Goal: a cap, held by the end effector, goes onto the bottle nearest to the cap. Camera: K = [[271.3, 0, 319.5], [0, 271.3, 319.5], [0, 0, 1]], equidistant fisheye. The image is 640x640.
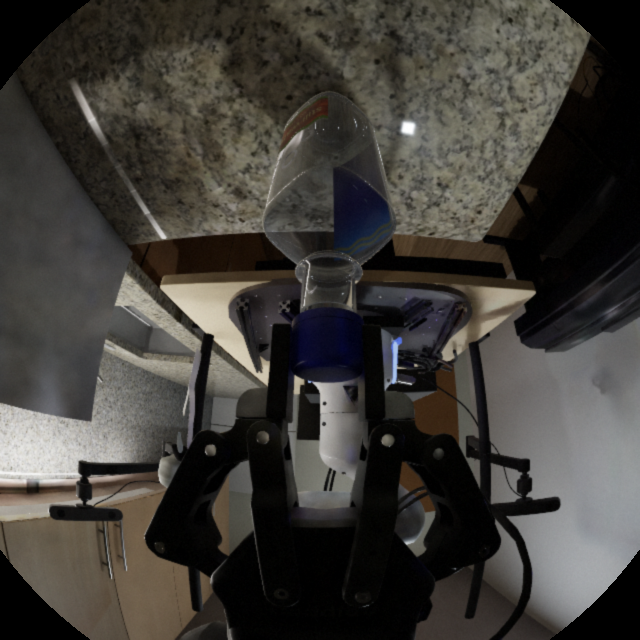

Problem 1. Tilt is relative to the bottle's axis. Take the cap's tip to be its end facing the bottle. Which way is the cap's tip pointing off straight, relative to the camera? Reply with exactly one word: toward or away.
away
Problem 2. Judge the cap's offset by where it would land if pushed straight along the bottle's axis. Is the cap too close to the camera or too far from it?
Too close
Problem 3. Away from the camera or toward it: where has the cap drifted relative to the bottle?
Toward it
